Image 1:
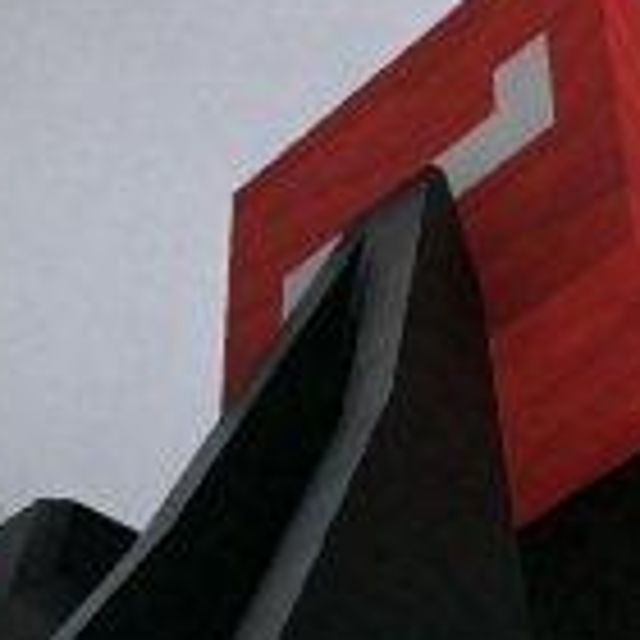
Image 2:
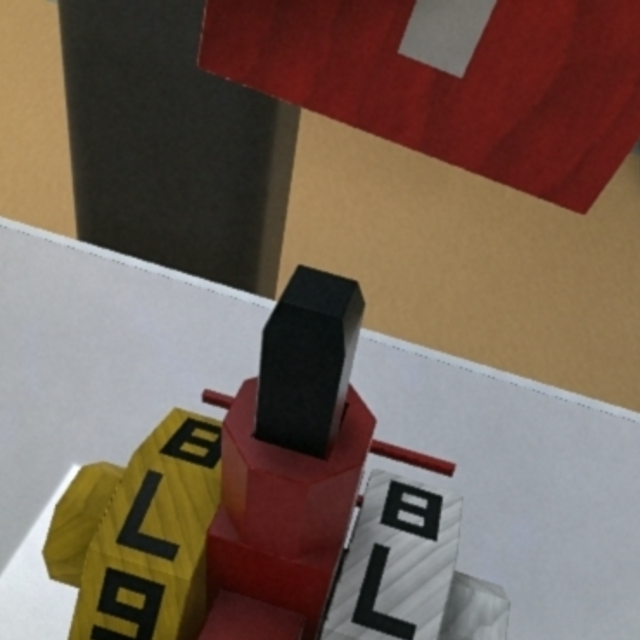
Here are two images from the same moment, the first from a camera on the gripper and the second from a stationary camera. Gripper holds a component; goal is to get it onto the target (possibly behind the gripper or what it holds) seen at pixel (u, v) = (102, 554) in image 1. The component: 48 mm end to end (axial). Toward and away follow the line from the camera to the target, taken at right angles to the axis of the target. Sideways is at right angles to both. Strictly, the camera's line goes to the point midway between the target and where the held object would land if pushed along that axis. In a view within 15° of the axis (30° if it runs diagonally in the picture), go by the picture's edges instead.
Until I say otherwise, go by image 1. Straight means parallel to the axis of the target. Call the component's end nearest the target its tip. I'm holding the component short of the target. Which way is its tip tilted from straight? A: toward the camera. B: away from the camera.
A

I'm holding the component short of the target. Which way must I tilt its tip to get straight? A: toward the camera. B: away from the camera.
B

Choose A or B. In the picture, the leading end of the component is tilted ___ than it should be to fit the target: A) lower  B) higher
A

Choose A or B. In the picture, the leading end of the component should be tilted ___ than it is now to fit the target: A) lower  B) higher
B

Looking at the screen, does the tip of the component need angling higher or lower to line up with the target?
Higher

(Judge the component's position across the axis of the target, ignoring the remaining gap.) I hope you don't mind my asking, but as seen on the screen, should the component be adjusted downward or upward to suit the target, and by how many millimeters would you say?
Downward, 3 mm

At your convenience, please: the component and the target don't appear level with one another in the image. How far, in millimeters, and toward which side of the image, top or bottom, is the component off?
Toward the top, 3 mm

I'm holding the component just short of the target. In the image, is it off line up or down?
up

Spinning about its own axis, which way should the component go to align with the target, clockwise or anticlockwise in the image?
It should go clockwise.

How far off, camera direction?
6 mm too far from the camera.

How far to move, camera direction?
6 mm toward the camera.

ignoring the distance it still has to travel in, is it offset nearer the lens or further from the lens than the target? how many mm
further from the lens, 6 mm
